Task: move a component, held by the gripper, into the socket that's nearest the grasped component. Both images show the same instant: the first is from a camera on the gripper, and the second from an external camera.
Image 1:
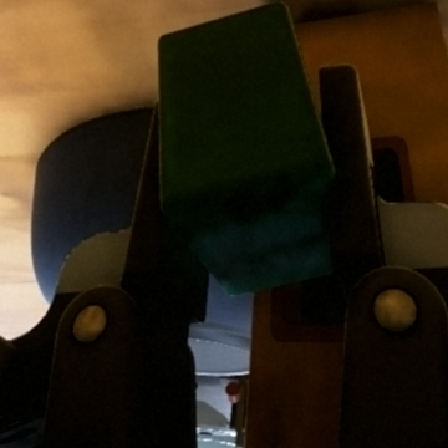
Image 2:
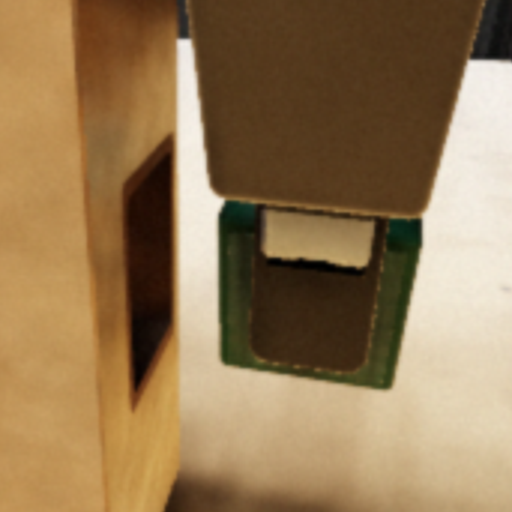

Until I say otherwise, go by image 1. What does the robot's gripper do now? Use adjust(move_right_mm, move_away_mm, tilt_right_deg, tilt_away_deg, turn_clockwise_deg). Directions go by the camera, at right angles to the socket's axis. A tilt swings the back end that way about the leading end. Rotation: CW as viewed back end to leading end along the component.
adjust(11.0, -6.0, -1, 0, 12)

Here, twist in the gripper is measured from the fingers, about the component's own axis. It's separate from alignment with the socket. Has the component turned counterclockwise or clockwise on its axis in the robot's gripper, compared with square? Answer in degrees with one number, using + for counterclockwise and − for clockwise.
10

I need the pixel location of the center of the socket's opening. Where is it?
(343, 229)

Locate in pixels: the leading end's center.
(276, 197)

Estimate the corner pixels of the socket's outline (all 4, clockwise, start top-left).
(285, 157), (397, 147), (420, 324), (280, 324)

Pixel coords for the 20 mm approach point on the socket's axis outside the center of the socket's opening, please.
(329, 184)

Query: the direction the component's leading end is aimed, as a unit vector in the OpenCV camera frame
[0.27, 0.63, 0.73]

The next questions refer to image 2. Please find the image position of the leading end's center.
(230, 258)

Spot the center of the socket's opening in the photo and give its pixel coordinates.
(152, 270)

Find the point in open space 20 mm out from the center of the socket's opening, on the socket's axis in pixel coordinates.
(254, 282)

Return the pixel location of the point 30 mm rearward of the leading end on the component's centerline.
(377, 277)

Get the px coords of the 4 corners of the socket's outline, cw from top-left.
(170, 148), (172, 321), (133, 397), (126, 200)

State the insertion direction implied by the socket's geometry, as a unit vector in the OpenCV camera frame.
[-0.98, -0.11, 0.17]

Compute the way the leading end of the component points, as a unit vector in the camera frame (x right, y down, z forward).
[-0.98, -0.13, 0.18]

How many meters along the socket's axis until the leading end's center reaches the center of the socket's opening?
0.0130 m

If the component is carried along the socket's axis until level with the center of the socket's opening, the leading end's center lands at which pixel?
(169, 251)

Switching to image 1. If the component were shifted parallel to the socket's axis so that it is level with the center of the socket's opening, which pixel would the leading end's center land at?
(289, 224)
